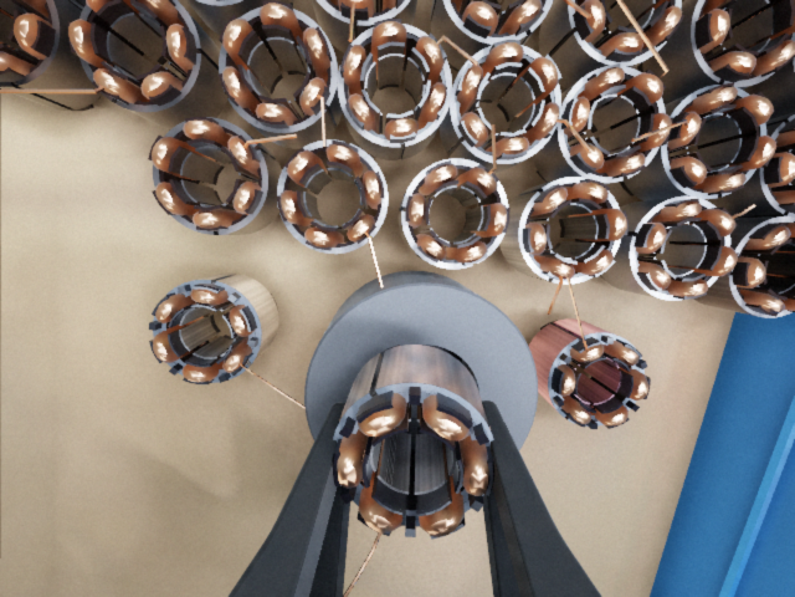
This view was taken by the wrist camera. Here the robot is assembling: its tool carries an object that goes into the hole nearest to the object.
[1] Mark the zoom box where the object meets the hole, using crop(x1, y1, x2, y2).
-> crop(320, 280, 600, 560)
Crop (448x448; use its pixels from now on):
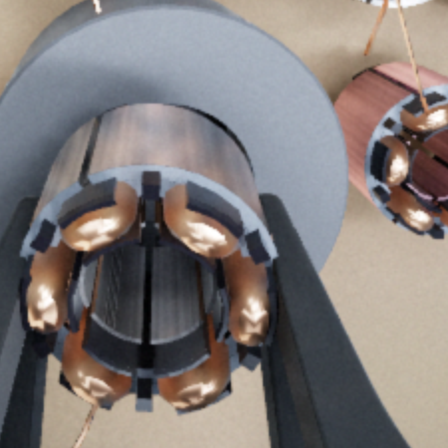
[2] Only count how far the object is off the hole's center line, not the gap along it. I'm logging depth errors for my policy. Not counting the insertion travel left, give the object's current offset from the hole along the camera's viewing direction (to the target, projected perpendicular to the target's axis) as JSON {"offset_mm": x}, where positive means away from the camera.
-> {"offset_mm": -7.2}
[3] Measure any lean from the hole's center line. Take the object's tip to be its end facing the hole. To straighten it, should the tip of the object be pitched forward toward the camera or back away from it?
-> The tip should be pitched back away from the camera.
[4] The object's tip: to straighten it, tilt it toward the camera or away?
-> Away, by 3°.
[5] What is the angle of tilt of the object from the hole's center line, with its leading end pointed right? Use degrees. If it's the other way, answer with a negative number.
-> 7
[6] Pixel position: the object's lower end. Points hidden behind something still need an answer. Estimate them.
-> (151, 188)
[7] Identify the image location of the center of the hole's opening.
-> (164, 192)
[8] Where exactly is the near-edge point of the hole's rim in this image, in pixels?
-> (144, 106)
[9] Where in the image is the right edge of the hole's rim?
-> (253, 171)
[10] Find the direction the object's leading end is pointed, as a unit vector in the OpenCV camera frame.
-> [0.06, -0.24, 0.97]
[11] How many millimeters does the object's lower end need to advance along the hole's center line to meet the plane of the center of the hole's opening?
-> 12.1 mm
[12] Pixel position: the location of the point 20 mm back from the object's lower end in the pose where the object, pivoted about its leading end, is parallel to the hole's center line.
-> (162, 243)
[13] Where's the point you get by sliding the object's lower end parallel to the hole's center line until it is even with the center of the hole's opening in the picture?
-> (145, 163)
